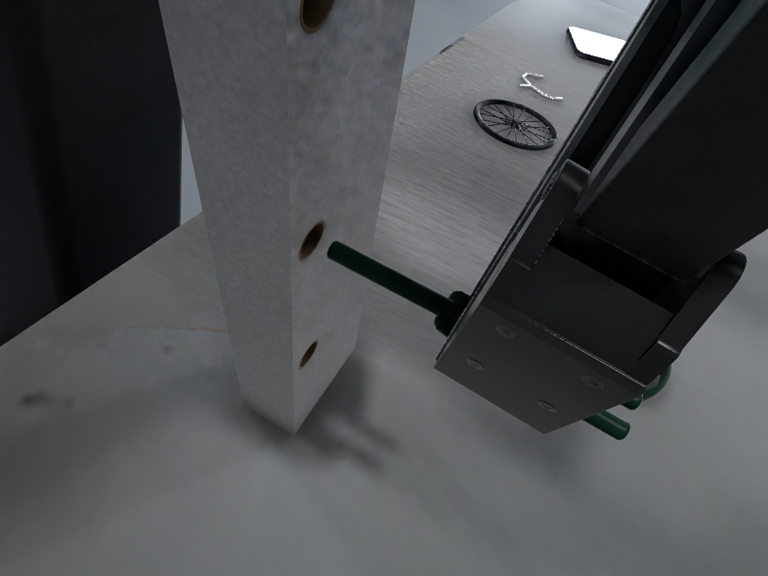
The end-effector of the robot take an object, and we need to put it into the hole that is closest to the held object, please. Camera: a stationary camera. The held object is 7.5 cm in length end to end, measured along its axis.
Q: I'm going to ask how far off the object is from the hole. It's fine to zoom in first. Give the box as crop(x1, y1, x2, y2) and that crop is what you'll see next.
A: crop(220, 140, 440, 360)
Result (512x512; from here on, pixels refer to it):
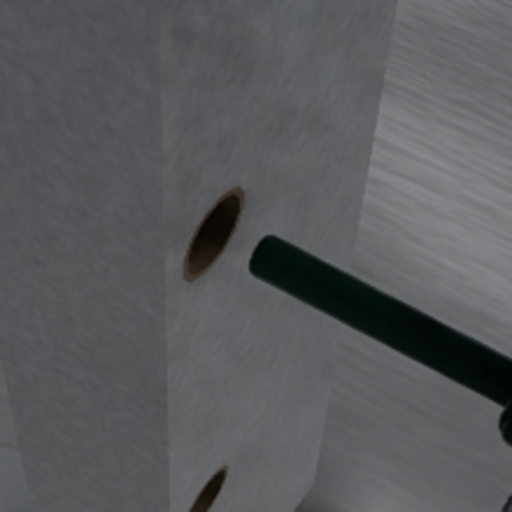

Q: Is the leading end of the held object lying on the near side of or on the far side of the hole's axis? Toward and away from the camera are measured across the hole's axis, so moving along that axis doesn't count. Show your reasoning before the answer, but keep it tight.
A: Leading end at (255, 250), hole at (214, 234)
Gap along the axis ≈ 5.7 mm
Pushed straight in, it lands at (205, 223)
Its miss has a component of 12.6 px to the near side
Scale that way ≈ 3.31 px/mm
Offset = 12.6 / 3.31 = 3.8 mm
=> near side

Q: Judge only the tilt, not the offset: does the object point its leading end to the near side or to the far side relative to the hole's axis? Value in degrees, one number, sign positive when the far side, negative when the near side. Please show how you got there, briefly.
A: Leading end at (255, 250)
20 mm back along its center line: (436, 352)
If it were straight, that would be at (436, 350)
The difference has a component of 2.3 px to the far side
At about 1.53 px/mm, that's 2.3 / 1.53 = 1.5 mm
Its tail end leans asin(1.5 / 20) = 4° that way, so its leading end points to the near side
=> -4

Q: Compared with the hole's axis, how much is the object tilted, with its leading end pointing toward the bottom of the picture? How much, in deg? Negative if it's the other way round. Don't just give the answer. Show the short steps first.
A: Leading end at (255, 250)
20 mm back along its center line: (436, 352)
If it were straight, that would be at (436, 350)
The difference has a component of 1.6 px toward the bottom of the picture
At about 10.66 px/mm, that's 1.6 / 10.66 = 0.2 mm
Its tail end leans asin(0.2 / 20) = 1° that way, so its leading end points toward the top of the picture
=> -1

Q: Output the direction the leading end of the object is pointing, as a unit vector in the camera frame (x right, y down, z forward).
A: [-0.87, -0.49, 0.11]

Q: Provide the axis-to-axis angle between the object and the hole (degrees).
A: 4
